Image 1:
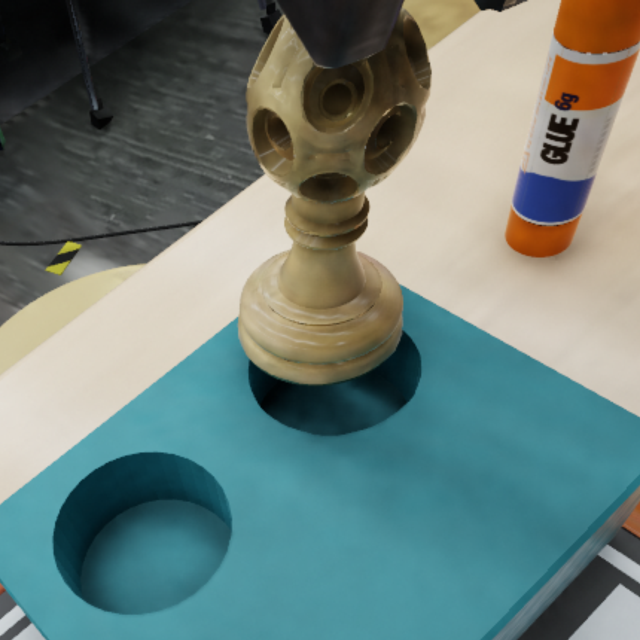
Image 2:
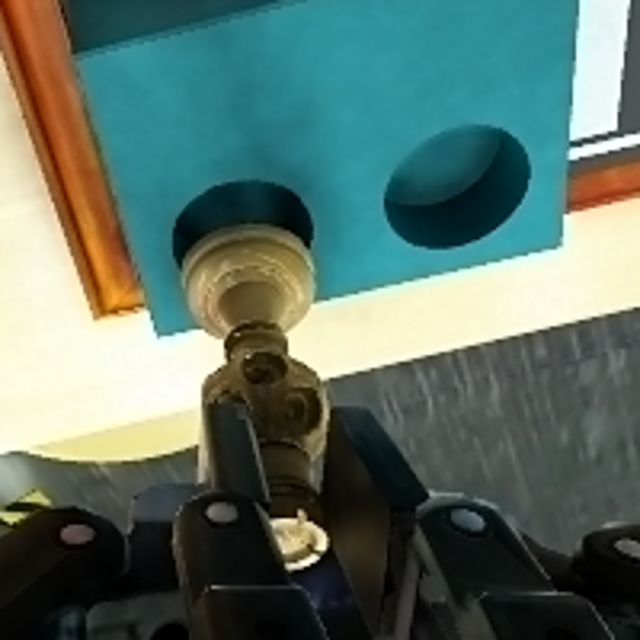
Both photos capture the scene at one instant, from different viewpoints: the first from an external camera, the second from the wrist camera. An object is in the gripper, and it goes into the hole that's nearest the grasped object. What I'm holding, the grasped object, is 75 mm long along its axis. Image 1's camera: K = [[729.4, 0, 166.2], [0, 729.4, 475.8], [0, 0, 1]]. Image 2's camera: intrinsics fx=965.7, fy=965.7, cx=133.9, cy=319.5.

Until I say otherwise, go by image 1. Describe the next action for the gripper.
Tilt the object's tail end 3.2° left and 3.1° towards the camera, pivoting on its leading end. Move the object 3 mm right and 4 mm towards the camera. Then guide it straight in.
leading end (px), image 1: (317, 329)
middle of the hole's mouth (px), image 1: (332, 366)
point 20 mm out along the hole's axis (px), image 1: (332, 290)
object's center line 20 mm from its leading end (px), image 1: (323, 241)
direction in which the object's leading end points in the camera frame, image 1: [0.12, 0.57, 0.81]
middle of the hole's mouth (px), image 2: (241, 240)
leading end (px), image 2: (246, 273)
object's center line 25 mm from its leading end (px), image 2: (256, 348)
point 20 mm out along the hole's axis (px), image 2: (256, 294)
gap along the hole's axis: 7 mm
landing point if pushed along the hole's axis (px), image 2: (241, 255)
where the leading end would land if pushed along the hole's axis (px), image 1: (318, 352)
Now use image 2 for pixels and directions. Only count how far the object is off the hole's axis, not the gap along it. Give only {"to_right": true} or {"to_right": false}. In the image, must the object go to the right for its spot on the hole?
{"to_right": true}
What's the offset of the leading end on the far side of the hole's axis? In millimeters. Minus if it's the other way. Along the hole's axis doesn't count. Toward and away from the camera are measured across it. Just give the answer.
4
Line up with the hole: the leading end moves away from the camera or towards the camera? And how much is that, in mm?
4 mm towards
